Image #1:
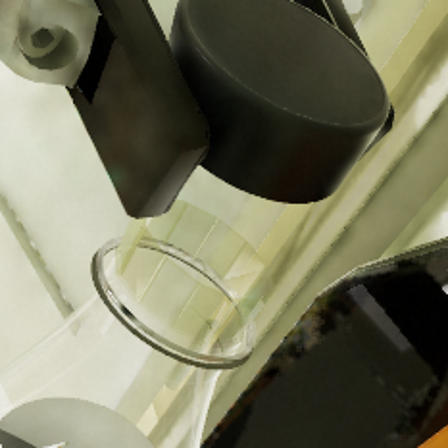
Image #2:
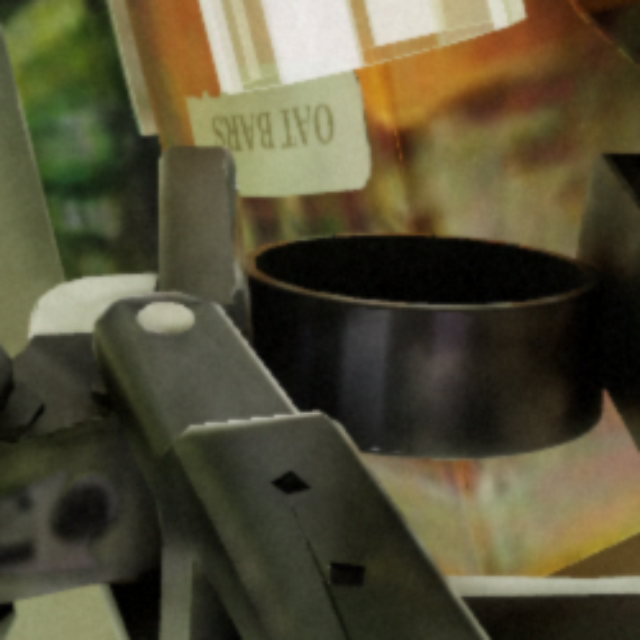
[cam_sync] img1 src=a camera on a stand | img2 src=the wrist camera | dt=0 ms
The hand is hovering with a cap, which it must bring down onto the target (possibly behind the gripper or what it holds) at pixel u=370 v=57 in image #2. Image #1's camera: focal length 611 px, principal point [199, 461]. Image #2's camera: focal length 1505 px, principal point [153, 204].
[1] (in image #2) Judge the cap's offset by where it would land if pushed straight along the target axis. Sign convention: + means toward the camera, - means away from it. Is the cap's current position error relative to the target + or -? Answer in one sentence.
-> The error is +.

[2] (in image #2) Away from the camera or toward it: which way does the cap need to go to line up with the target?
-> away

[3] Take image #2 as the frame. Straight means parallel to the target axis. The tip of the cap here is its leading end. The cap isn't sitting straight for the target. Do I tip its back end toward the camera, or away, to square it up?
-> Toward

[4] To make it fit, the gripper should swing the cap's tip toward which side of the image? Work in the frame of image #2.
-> Left
